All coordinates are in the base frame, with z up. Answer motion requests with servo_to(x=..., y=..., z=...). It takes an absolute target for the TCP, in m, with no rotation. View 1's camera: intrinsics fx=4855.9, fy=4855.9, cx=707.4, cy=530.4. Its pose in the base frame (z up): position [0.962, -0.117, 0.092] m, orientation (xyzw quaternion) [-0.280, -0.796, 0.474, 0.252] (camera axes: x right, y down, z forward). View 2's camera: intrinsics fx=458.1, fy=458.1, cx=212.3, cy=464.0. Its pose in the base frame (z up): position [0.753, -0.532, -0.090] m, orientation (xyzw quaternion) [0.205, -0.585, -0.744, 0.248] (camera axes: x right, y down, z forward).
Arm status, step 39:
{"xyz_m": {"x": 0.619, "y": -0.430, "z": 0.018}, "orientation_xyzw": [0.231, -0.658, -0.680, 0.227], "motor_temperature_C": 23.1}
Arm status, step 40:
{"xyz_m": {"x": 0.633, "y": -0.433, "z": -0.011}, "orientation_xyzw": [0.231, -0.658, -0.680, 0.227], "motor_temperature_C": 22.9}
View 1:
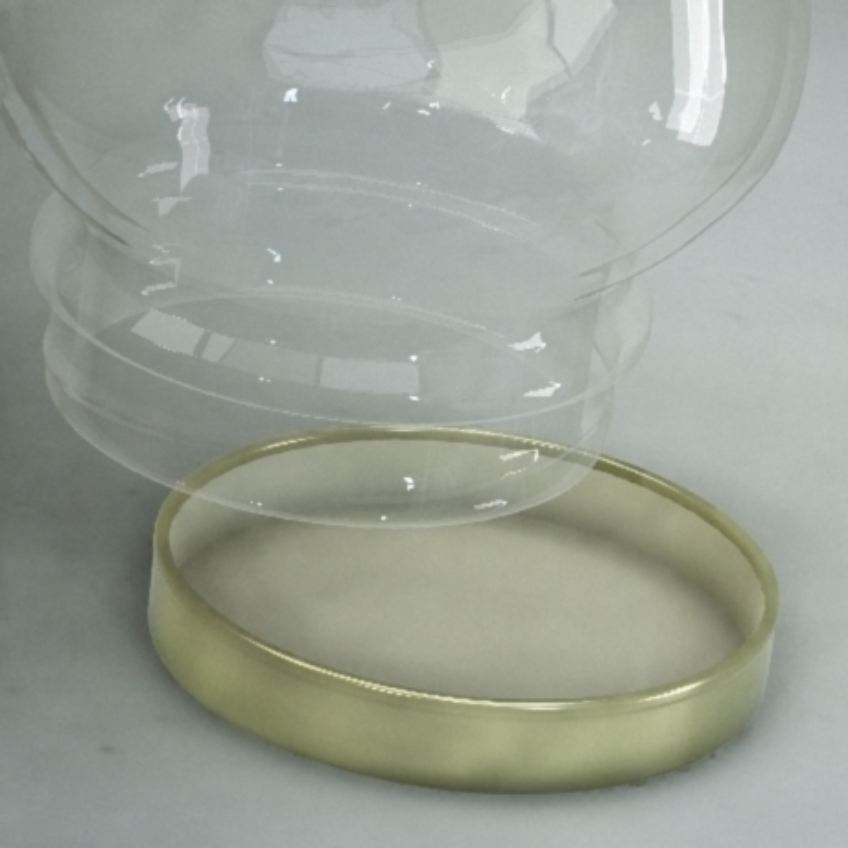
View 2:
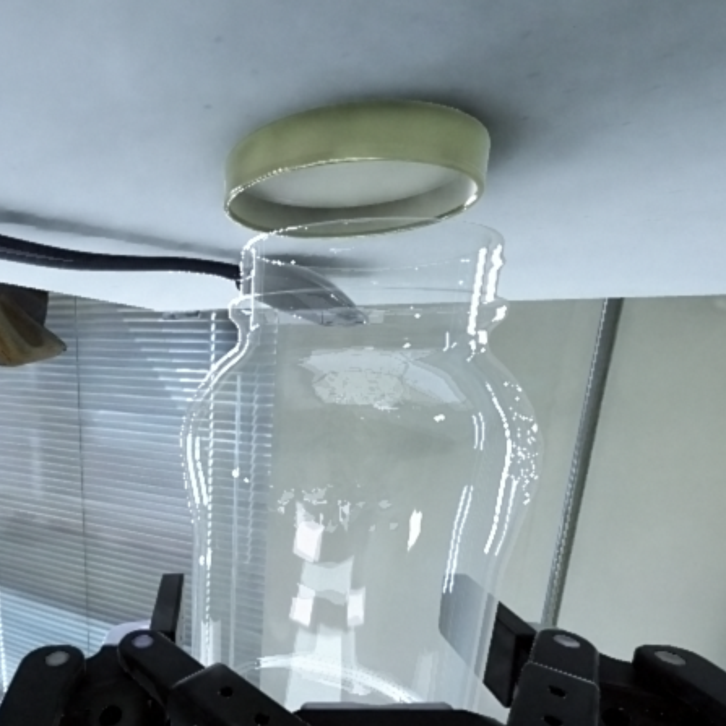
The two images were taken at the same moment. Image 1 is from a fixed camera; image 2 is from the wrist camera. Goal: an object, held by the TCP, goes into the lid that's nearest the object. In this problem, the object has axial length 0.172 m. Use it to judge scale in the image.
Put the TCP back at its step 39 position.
servo_to(x=0.619, y=-0.430, z=0.018)
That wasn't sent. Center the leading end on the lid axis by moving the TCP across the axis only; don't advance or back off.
servo_to(x=0.623, y=-0.419, z=-0.011)
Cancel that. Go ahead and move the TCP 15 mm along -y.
servo_to(x=0.633, y=-0.448, z=-0.011)
